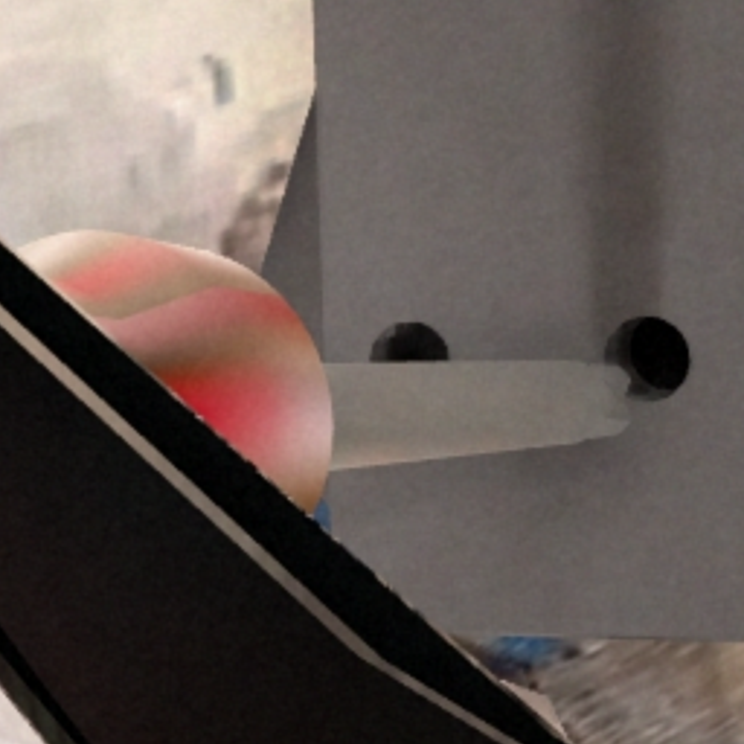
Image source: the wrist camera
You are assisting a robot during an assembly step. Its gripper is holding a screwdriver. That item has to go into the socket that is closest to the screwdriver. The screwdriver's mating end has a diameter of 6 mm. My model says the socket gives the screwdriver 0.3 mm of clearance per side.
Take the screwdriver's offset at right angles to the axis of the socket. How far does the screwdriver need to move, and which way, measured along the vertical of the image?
2.9 mm toward the top

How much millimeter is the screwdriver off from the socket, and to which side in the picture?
2.0 mm to the left

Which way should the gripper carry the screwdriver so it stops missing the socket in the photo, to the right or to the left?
It should carry it to the right.

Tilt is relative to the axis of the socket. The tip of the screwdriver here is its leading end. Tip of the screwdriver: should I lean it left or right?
Left.

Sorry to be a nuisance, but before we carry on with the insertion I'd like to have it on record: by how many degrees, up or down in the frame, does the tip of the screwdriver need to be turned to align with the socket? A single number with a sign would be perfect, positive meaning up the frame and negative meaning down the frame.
+3.8°
